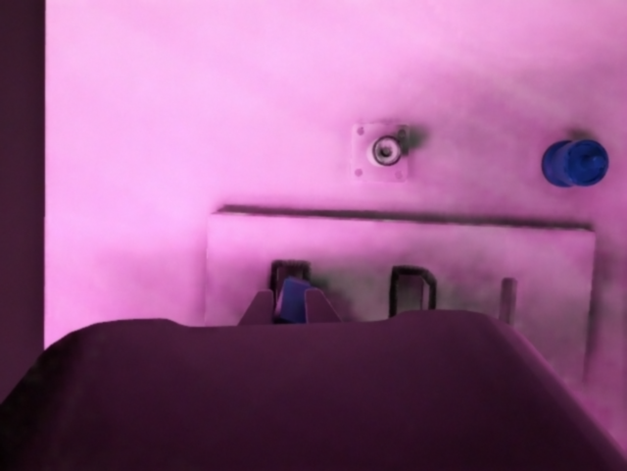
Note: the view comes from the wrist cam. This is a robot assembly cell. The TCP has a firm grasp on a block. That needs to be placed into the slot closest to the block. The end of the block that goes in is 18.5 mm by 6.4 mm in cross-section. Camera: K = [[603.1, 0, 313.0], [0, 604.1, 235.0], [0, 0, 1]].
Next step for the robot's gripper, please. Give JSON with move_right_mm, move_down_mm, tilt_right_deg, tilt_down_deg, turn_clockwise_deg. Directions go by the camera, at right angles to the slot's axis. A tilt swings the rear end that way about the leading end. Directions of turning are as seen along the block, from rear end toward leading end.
{"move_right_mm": -0.3, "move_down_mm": -1.8, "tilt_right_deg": -1, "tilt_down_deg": -6, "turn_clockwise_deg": -15}

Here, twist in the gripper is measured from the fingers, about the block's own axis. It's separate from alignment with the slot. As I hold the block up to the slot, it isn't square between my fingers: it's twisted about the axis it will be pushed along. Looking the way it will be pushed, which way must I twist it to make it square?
Counterclockwise

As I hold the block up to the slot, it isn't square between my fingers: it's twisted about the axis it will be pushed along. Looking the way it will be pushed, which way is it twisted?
Clockwise
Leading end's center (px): [289, 306]
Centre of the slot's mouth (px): [288, 299]
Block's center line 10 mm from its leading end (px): [290, 318]
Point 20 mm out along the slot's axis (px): [287, 315]
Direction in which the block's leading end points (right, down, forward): [-0.04, -0.20, 0.98]
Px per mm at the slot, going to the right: 3.4

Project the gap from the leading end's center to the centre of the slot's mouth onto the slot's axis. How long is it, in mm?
Can't tell exactly when looking along the axis: probably 0 to 12 mm. A look from the side would help.
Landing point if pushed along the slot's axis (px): [289, 305]
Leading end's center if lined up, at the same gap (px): [288, 300]
